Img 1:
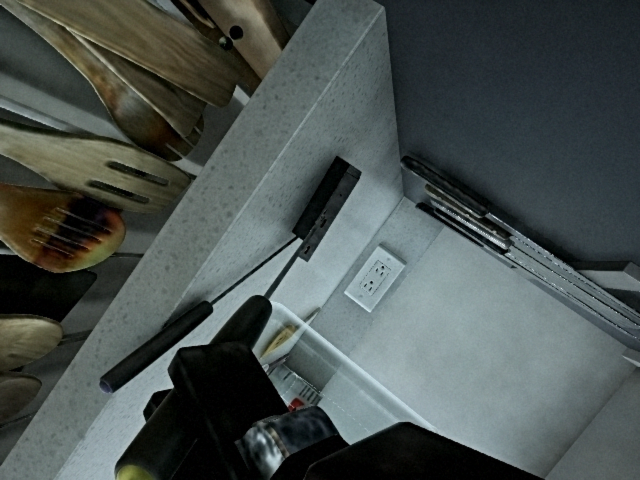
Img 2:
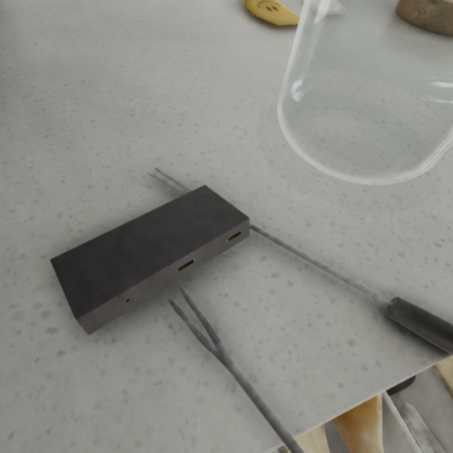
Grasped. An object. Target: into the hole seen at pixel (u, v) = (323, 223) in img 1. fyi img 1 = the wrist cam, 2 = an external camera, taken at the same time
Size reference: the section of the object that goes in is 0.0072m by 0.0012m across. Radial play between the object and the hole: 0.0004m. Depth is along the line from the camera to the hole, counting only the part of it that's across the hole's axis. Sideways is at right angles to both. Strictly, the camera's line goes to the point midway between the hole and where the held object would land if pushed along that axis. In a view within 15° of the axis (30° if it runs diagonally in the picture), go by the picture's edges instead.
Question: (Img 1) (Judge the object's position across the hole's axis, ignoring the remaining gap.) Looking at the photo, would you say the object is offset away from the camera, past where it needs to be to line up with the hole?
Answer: No

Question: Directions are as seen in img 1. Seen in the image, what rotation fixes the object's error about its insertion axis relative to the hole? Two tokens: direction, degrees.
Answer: clockwise 17

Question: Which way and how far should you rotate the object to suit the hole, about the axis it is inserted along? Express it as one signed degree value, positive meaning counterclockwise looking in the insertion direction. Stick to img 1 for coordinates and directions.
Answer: -17°

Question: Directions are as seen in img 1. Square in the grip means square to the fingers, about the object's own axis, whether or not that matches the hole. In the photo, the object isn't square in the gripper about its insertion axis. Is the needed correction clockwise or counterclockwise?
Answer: Clockwise

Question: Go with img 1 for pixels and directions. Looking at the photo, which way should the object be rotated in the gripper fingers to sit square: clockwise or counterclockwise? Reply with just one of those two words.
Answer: clockwise

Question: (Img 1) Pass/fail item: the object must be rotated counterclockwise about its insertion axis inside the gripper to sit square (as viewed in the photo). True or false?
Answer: False

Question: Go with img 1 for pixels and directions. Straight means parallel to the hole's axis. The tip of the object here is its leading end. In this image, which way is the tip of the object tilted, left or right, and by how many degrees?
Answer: Right, 2 degrees

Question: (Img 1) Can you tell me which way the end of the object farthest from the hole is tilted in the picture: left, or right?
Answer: Left

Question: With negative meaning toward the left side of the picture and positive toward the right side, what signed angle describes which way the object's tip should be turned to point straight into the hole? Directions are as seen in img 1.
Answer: -2°
